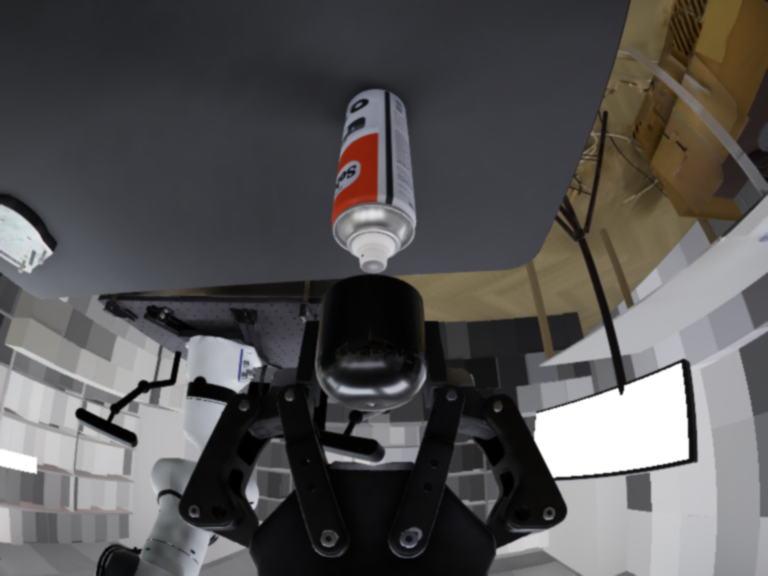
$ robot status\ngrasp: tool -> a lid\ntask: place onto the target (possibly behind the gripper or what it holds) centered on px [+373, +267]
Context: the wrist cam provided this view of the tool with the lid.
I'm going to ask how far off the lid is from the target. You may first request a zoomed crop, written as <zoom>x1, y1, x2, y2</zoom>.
<zoom>260, 210, 470, 420</zoom>
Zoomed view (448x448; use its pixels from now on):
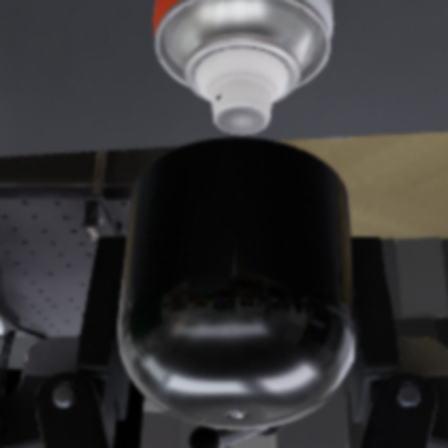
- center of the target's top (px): (241, 121)
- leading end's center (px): (239, 207)
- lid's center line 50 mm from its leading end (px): (237, 404)
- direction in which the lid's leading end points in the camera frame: [-0.01, -0.78, 0.62]
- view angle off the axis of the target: 57°
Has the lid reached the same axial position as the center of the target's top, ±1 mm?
no
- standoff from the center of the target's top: 27.1 mm
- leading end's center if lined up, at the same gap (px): (240, 213)
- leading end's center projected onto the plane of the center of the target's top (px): (240, 114)
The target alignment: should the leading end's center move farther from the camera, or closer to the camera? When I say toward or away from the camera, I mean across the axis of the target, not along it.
farther
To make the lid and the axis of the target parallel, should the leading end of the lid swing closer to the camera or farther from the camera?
closer
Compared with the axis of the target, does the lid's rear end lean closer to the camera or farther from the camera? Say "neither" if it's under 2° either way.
closer
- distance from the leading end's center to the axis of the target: 3.7 mm
